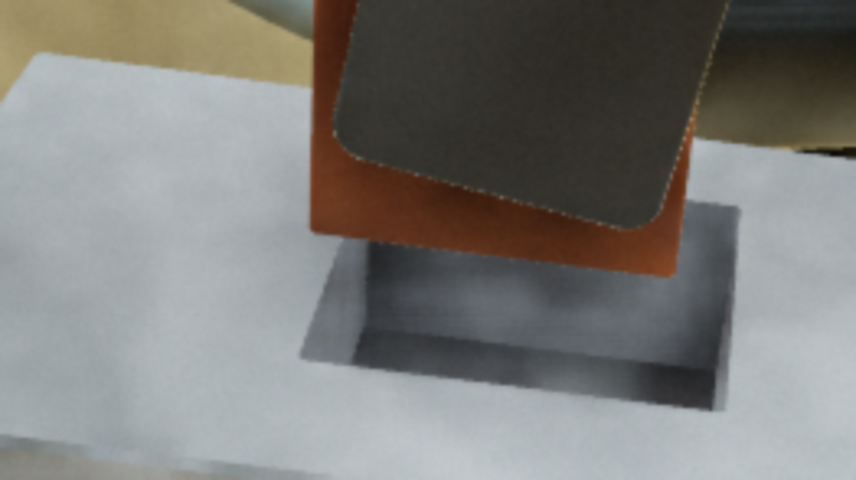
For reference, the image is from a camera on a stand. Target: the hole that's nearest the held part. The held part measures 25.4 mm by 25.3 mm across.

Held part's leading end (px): [515, 165]
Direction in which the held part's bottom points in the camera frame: [-0.13, 0.83, 0.54]
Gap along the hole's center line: 4 mm
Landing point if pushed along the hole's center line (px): [510, 217]

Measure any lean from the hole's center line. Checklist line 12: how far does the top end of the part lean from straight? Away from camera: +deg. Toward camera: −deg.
-3°

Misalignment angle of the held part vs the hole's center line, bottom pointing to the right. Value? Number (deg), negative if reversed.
1

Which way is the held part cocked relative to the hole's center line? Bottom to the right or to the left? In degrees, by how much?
Right, 1°

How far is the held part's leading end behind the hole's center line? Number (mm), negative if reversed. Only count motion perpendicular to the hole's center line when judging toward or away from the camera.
8

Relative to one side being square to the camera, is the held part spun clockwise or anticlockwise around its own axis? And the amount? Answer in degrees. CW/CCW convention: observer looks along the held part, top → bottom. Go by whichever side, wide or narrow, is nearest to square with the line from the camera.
Clockwise, 5°
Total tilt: 3°
